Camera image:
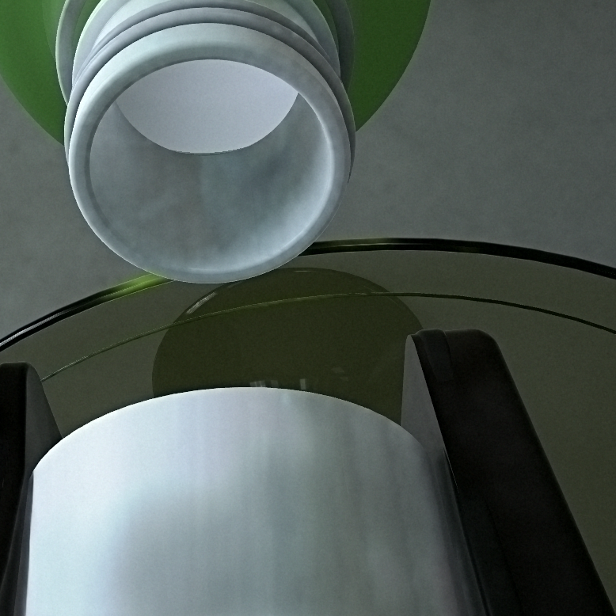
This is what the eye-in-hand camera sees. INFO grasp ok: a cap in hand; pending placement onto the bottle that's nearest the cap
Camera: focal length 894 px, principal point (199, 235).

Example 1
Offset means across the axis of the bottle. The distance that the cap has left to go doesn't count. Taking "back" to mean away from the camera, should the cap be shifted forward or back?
forward
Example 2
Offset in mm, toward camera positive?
-12.4 mm
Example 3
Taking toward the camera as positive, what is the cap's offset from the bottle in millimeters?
-12.4 mm
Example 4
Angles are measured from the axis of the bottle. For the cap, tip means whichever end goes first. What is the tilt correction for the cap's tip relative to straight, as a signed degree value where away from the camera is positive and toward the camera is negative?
+10°
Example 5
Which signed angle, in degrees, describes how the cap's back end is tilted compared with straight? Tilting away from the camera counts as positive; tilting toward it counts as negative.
+10°
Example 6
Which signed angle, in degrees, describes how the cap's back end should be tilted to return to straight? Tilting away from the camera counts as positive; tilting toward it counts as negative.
-10°
